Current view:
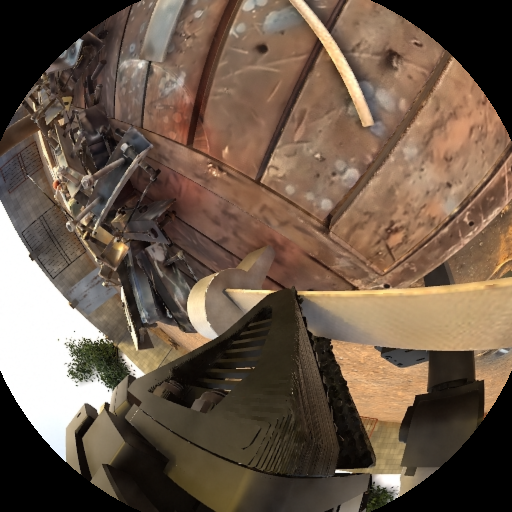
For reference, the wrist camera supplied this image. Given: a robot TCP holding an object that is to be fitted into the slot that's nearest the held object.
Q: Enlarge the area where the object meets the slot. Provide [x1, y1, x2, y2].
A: [120, 150, 370, 400]
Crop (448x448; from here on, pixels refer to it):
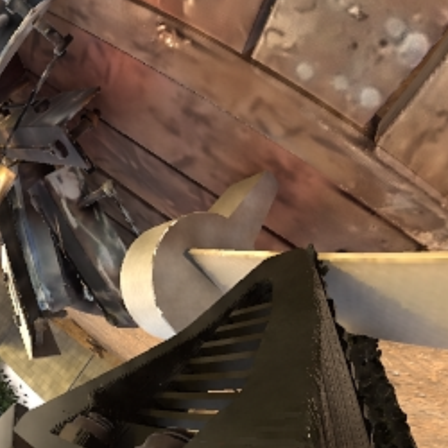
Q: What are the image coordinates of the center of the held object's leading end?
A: (214, 278)
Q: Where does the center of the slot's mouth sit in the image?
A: (213, 278)
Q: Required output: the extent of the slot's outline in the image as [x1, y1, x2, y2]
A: [182, 246, 241, 306]
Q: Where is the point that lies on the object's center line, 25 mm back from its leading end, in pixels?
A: (245, 284)
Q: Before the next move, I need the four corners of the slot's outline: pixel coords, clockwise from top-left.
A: (187, 246), (241, 298), (237, 306), (182, 254)
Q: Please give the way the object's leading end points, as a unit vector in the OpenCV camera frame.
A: [-0.57, 0.12, 0.81]
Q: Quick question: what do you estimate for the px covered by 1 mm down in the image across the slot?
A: 2.2
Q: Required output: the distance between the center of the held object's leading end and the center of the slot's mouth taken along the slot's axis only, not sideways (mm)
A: 1.2
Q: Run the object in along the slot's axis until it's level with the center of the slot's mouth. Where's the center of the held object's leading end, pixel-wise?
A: (212, 279)
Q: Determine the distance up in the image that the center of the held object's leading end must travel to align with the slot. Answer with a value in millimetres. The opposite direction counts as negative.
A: 0.5
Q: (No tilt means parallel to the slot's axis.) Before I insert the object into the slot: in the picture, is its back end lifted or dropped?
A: Dropped
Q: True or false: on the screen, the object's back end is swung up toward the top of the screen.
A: False
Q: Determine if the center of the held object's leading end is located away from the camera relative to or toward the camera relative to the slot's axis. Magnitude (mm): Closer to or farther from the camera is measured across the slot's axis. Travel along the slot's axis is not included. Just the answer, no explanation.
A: 0.5 mm toward
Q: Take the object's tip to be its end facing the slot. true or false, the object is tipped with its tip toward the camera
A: false
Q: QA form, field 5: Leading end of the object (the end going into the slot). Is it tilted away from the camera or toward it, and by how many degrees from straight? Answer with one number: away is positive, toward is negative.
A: 7°
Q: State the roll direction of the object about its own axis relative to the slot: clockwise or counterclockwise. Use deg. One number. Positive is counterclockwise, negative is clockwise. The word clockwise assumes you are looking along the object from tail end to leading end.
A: -5
